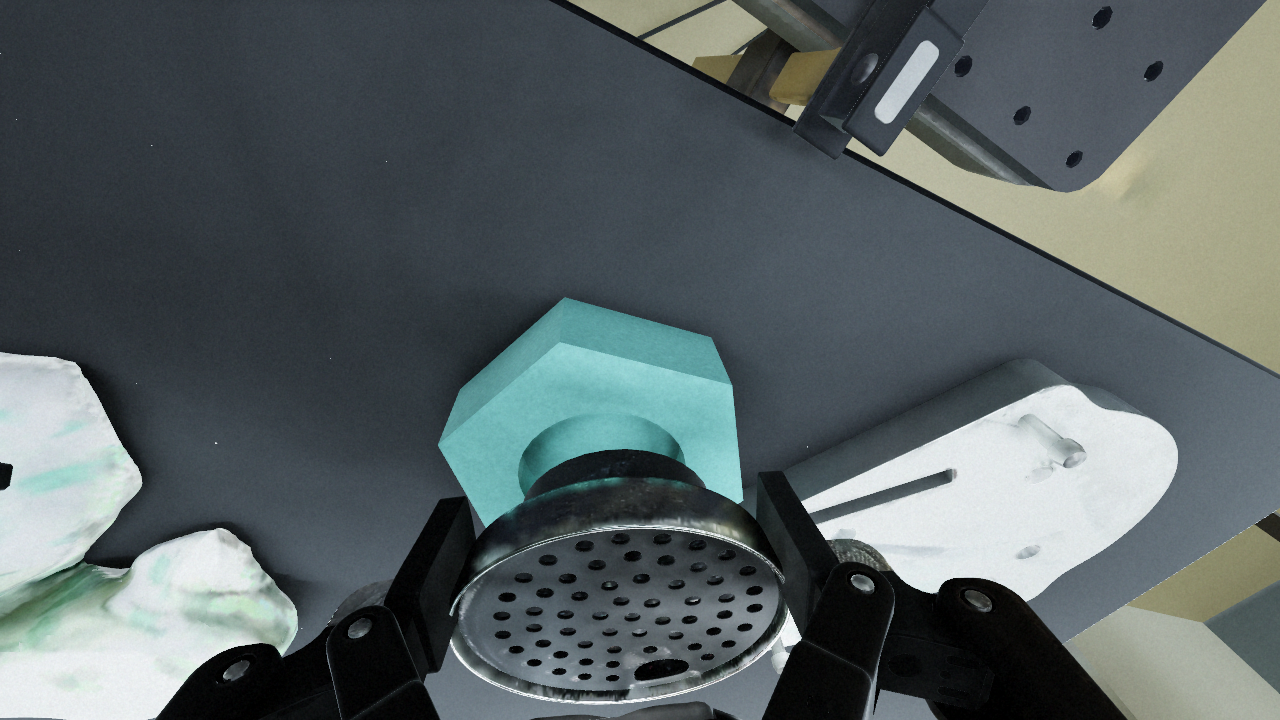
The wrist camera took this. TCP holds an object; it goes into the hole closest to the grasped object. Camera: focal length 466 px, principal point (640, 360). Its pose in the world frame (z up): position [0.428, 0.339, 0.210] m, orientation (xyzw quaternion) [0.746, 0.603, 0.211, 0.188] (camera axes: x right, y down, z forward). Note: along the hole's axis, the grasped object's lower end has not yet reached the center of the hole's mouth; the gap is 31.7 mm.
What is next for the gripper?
Shift the object 4.4 mm left and 14.6 mm to the far side. Then guide it straight in.

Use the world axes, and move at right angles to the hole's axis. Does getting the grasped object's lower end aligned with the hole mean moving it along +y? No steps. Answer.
No

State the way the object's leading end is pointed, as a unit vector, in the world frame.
[-0.02, 0.00, -1.00]

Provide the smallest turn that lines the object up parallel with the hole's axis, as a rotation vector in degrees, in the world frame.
[0, -1, 0]

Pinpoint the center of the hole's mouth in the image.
(603, 476)

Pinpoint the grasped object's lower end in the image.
(617, 515)

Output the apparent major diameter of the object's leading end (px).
190 px

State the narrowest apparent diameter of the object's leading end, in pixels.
121 px

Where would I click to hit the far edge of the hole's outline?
(606, 530)

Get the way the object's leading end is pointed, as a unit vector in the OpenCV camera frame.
[-0.09, -0.56, 0.83]

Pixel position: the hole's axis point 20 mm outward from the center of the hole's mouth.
(604, 516)

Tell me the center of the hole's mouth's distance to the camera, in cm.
19.4 cm

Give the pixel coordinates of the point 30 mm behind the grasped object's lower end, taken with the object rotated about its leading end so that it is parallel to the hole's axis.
(622, 604)

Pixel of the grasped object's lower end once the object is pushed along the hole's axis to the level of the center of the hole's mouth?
(613, 448)

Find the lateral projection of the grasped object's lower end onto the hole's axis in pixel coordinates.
(605, 544)
